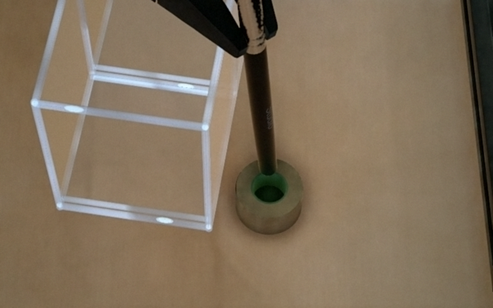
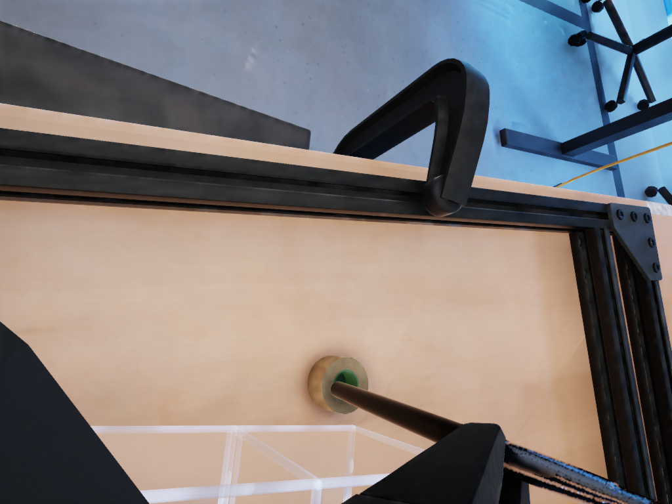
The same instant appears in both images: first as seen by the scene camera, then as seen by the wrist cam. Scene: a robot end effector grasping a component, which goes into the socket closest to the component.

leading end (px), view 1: (268, 169)
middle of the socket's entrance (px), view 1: (269, 187)
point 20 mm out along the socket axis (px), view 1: (270, 162)
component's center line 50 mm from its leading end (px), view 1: (259, 99)
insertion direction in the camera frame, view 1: [-0.01, 0.47, 0.88]
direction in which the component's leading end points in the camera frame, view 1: [0.07, 0.49, 0.87]
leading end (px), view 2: (335, 388)
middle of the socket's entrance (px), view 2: (345, 385)
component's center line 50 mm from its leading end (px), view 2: (404, 416)
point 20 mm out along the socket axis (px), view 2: (370, 390)
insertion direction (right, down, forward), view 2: [-0.49, 0.17, 0.86]
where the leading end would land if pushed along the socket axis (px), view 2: (333, 387)
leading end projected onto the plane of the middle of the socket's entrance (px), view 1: (268, 172)
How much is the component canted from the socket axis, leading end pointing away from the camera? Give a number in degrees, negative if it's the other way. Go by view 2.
0.0
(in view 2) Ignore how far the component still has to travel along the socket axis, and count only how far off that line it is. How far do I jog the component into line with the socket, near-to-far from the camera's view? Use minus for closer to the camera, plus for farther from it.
+6.0 mm
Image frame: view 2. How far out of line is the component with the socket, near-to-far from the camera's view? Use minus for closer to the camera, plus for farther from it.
-6.0 mm
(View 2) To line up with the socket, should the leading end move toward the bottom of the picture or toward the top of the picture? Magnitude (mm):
up, 2.2 mm
